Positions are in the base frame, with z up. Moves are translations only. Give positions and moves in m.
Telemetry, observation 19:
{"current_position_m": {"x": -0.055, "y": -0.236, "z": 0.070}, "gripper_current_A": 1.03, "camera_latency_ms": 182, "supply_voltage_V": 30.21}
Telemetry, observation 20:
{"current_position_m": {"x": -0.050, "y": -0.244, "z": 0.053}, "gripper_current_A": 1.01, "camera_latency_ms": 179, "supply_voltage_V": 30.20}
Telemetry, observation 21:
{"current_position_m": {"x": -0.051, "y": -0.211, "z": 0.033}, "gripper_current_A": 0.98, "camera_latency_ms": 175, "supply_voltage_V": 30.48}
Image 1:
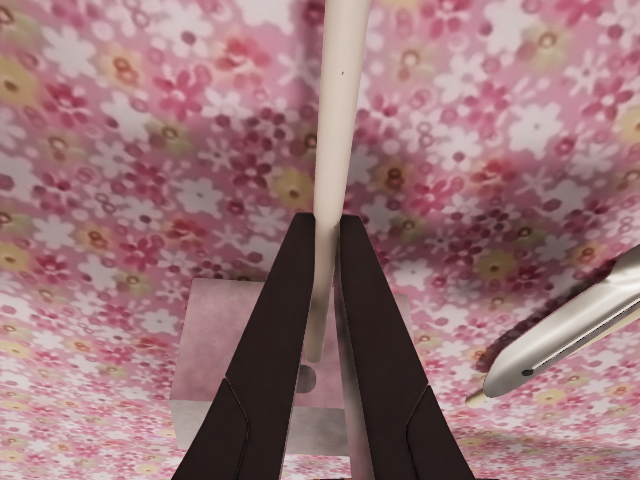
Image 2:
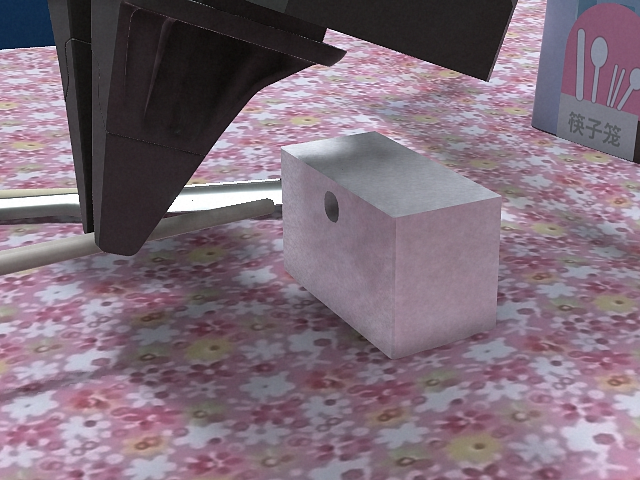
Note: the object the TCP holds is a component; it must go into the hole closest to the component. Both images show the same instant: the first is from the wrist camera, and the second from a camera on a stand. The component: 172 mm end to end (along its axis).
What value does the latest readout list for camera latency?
175 ms
